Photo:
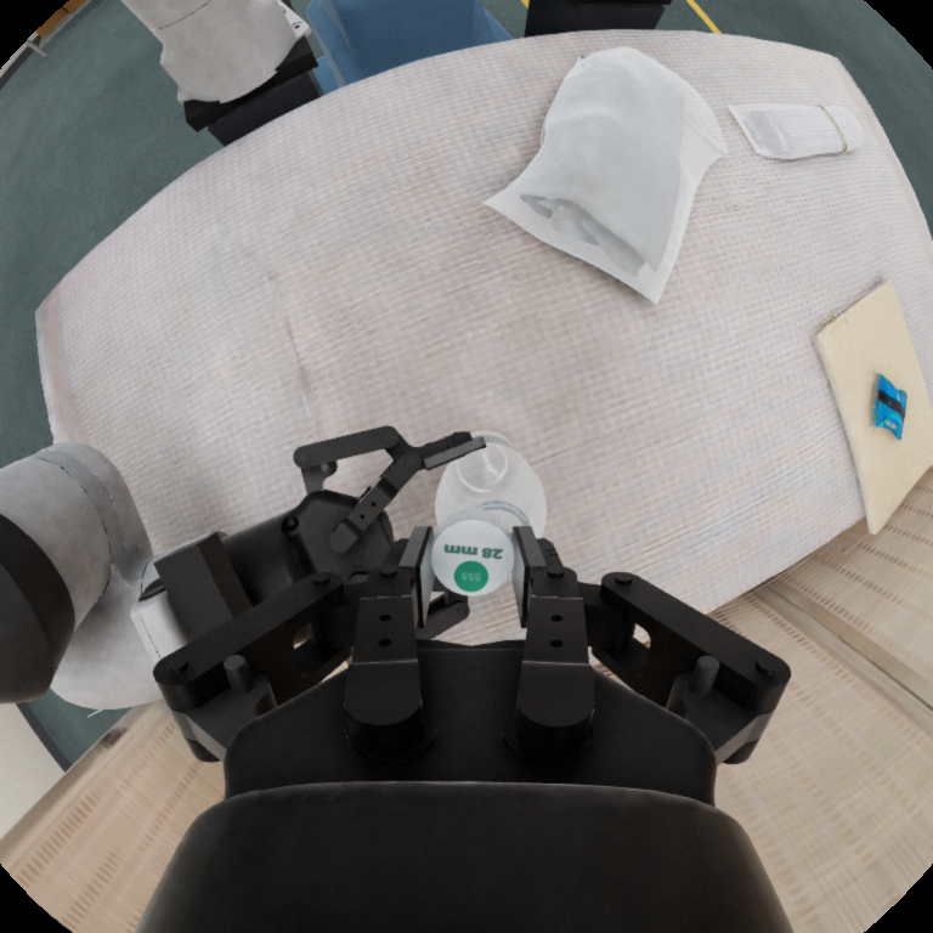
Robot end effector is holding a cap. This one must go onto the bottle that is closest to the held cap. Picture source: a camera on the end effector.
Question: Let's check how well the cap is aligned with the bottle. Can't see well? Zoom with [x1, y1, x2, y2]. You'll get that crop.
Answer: [360, 410, 560, 610]
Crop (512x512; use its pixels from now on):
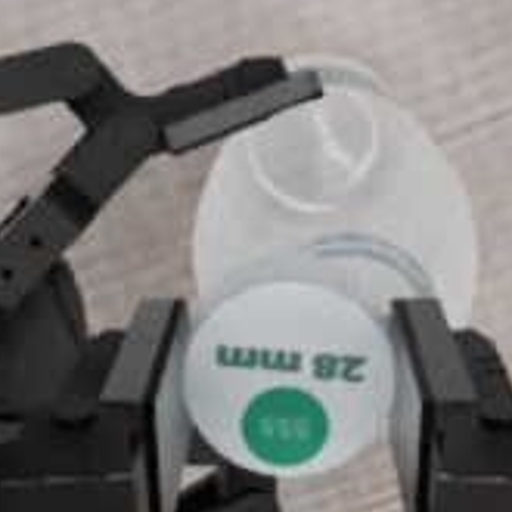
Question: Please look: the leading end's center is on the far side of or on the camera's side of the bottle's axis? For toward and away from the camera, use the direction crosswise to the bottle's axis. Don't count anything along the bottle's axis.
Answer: camera's side
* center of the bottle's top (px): [352, 357]
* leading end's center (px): [289, 350]
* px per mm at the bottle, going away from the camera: 6.0
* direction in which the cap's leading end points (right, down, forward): [0.01, -0.14, 0.99]
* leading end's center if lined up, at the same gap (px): [354, 366]
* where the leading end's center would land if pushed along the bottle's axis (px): [289, 341]
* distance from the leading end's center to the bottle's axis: 10.1 mm
